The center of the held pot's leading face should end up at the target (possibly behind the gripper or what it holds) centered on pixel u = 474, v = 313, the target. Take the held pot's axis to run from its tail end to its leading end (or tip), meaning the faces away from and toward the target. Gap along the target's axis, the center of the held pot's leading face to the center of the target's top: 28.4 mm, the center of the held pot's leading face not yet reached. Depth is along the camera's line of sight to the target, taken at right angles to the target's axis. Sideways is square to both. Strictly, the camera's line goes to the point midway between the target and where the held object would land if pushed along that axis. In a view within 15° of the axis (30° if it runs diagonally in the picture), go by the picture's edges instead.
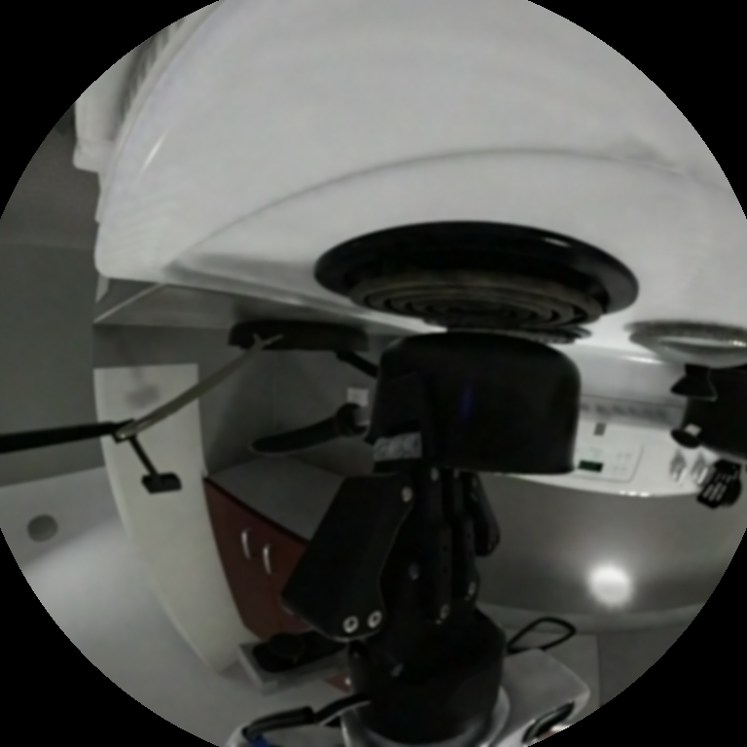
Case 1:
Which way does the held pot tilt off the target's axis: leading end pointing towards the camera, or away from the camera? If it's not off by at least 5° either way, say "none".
away
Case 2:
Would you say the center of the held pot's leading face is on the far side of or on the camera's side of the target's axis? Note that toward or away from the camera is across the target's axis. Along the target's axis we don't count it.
far side
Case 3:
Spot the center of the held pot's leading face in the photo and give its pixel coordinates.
(481, 359)
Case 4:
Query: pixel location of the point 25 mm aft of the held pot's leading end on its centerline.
(477, 395)
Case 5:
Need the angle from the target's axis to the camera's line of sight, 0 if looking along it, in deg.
81.9
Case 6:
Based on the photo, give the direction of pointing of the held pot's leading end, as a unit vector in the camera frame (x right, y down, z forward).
[0.16, -0.98, 0.13]
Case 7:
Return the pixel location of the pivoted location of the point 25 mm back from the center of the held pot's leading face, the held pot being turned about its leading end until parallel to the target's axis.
(478, 395)
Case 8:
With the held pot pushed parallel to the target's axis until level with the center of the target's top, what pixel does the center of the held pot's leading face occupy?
(484, 317)
